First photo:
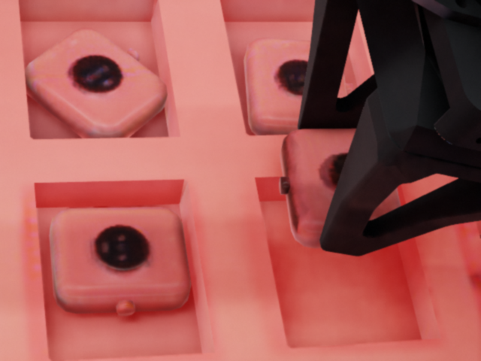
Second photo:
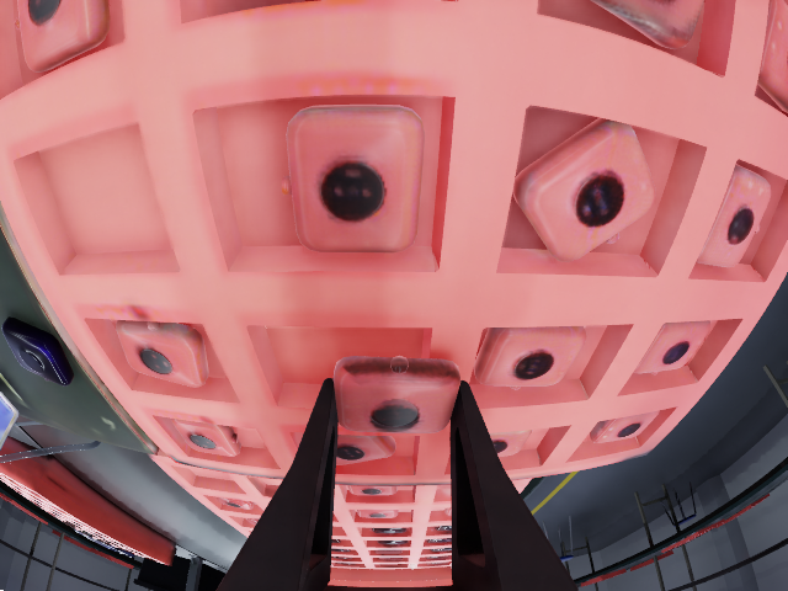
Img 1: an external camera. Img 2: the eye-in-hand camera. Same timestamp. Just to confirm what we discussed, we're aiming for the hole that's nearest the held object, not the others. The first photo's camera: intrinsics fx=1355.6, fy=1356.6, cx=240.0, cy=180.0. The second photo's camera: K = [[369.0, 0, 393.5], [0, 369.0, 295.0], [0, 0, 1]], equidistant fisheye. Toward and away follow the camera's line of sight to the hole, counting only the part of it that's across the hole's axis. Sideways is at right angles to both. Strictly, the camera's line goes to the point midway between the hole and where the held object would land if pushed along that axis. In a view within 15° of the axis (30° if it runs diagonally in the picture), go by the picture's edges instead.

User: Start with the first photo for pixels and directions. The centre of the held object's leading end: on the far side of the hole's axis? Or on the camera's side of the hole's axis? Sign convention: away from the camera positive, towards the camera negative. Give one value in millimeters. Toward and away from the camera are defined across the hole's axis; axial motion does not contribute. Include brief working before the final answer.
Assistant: The first photo: leading end at (338, 193), hole at (345, 256)
The second photo: leading end at (395, 389), hole at (343, 373)
Let g be the gap along the axis, d the offset away from the first photo's camera, and s the offset to the right in the first photo
s ≈ -9.5 mm
In the first photo it looks 16.9 mm out along the axis: 0.59 g + 0.81 d + 0.02 s = 16.9
In the second photo it looks 18.6 mm across the axis (right is positive): 0.93 d - 0.38 s = 18.6
Solving: g = 6.8 mm, d = 16.1 mm
Answer: 16.1
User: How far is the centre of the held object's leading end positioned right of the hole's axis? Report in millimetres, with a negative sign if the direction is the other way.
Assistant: -9.5
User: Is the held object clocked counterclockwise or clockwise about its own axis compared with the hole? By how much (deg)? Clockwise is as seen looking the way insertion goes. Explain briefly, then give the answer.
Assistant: Across its leading end, its midline runs from (284, 194) to (392, 192)
Matched to the hole, that would run from (285, 196) to (391, 190)
So it's rolled about 3° clockwise
Answer: 3° clockwise
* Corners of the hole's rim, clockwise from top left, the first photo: (253, 176), (397, 173), (442, 340), (287, 348)
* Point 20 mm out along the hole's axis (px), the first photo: (361, 220)
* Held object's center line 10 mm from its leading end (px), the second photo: (395, 412)
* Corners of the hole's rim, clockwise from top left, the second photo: (245, 324), (434, 326), (422, 410), (275, 406)
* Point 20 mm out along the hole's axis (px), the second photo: (338, 420)
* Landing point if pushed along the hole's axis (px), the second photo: (394, 374)
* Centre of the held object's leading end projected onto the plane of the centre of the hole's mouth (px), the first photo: (333, 205)
